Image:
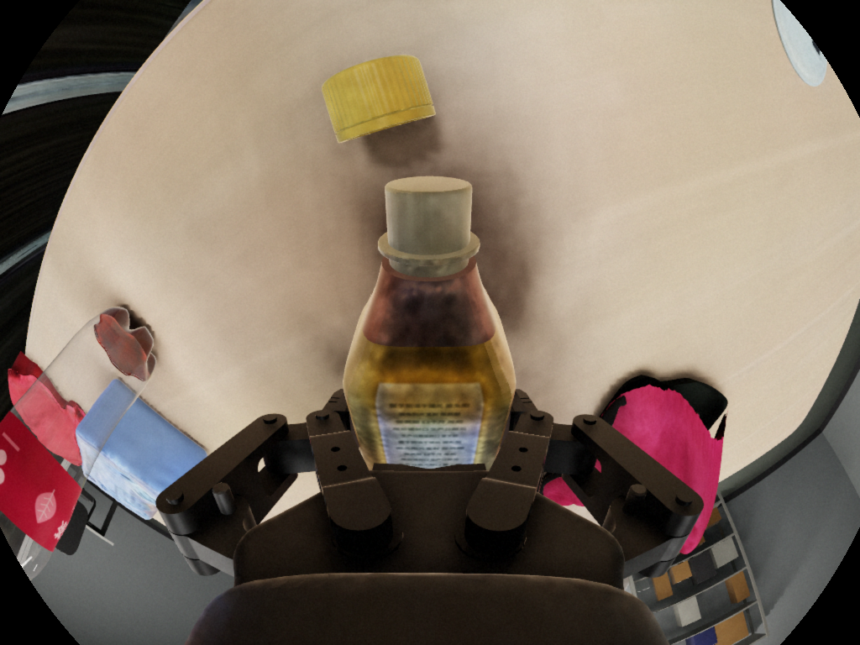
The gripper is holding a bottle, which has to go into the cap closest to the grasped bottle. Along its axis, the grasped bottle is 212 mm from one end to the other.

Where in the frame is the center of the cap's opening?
(386, 127)
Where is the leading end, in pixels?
(428, 183)
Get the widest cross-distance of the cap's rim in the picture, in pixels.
86 px
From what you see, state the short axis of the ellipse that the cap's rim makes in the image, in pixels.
3 px
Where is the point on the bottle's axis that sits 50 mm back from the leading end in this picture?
(429, 322)
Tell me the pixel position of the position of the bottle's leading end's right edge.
(471, 182)
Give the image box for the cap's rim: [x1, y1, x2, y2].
[346, 116, 428, 140]
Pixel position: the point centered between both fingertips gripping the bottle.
(430, 400)
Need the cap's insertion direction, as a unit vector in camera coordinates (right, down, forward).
[-0.25, -0.80, -0.55]
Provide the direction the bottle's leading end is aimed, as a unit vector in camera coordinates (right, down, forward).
[0.00, -0.81, -0.58]
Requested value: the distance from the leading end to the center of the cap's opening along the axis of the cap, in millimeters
19.4 mm
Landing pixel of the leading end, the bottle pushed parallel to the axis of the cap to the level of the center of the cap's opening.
(410, 120)
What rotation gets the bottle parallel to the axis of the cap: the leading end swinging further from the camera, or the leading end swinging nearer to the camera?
further
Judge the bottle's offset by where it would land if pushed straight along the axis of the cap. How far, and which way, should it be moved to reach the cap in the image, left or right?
7.3 mm left
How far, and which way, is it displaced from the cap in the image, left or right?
7.3 mm right
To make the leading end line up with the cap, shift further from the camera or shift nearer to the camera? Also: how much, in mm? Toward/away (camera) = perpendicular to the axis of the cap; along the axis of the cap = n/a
Unclear from this view: probably between 11.0 mm nearer and 19.0 mm further. A closer look or another angle would help.
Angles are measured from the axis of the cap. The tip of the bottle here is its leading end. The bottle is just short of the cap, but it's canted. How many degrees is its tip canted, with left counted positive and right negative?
-14°
